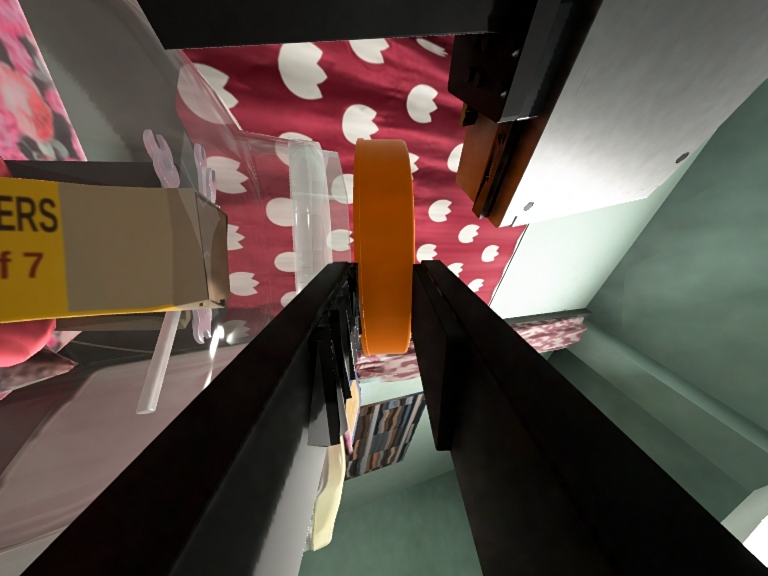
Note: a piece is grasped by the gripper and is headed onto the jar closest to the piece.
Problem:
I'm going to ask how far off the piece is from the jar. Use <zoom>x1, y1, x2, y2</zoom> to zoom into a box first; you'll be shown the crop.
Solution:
<zoom>140, 30, 520, 410</zoom>
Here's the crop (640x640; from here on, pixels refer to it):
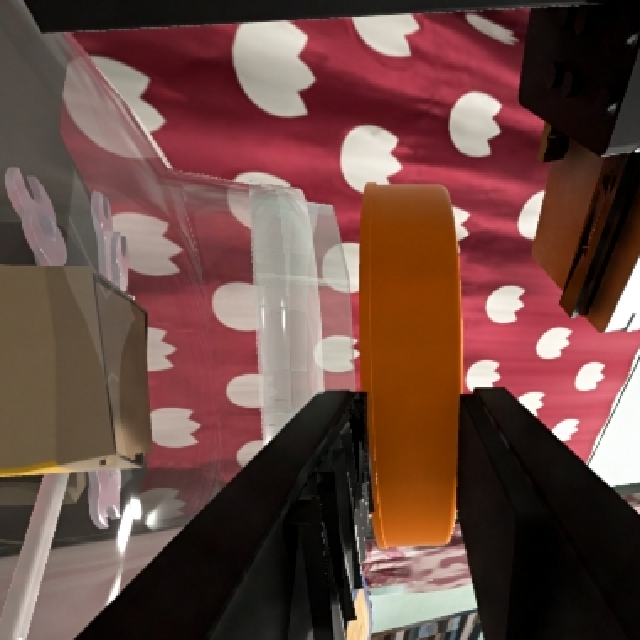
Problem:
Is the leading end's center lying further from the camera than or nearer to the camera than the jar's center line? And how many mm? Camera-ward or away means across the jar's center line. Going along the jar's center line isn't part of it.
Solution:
Can't tell exactly from this view: probably between 11.0 mm nearer and 7.0 mm further. A closer look or another angle would help.
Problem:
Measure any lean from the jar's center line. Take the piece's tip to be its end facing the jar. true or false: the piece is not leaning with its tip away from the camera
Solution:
false
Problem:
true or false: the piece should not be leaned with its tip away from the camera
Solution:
true
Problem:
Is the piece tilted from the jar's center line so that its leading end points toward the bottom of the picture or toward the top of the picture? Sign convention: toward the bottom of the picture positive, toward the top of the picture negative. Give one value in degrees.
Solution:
1
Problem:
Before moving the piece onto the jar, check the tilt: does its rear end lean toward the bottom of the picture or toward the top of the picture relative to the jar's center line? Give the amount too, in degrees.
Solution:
1° up
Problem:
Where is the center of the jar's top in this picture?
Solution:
(322, 381)
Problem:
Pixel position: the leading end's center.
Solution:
(380, 378)
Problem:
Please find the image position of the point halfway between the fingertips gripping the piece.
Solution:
(412, 453)
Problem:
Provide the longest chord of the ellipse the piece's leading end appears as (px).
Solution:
366
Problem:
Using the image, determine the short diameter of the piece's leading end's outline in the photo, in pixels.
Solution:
28
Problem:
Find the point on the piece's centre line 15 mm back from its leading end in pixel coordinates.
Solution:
(423, 377)
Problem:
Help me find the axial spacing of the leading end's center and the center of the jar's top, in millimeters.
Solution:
19.6
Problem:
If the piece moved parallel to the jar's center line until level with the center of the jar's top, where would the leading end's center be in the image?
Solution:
(323, 378)
